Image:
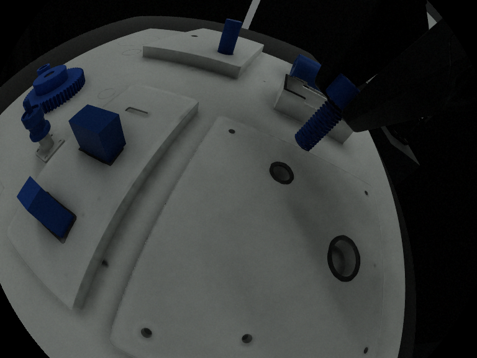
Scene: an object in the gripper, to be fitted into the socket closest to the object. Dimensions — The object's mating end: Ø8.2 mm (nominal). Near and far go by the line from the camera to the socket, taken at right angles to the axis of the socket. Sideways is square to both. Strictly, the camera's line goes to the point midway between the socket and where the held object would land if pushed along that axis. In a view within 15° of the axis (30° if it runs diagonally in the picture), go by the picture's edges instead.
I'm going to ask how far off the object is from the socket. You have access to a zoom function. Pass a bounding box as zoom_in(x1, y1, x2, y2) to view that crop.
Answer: zoom_in(220, 60, 370, 210)
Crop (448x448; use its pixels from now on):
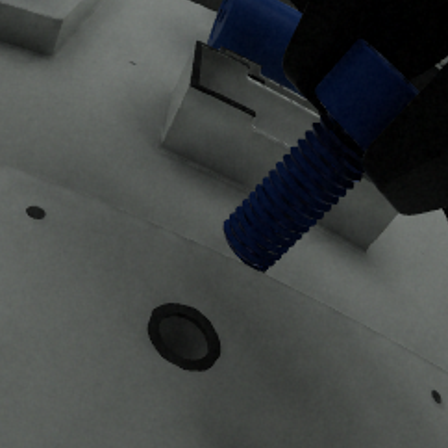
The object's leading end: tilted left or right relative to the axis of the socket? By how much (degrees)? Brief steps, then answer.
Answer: Leading end at [245, 246]
20 mm back along its center line: [355, 133]
If it were straight, that would be at [332, 119]
The difference has a component of 26.6 px right
At about 9.42 px/mm, that's 26.6 / 9.42 = 2.8 mm
Its back end leans asin(2.8 / 20) = 8° that way, so its leading end points left
Answer: Left, 8°
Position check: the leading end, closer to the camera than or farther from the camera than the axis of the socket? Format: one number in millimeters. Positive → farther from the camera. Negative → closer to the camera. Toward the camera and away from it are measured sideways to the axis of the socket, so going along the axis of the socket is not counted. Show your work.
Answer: Leading end at [245, 246], socket at [185, 335]
Gap along the axis ≈ 21.1 mm
Pushed straight in, it lands at [175, 342]
Its miss has a component of 11.2 px closer to the camera
Scale that way ≈ 4.55 px/mm
Offset = 11.2 / 4.55 = 2.5 mm
Answer: -2.5
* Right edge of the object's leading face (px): [268, 269]
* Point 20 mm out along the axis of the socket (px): [251, 247]
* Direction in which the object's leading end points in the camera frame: [-0.43, 0.51, 0.75]
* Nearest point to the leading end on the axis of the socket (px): [255, 241]
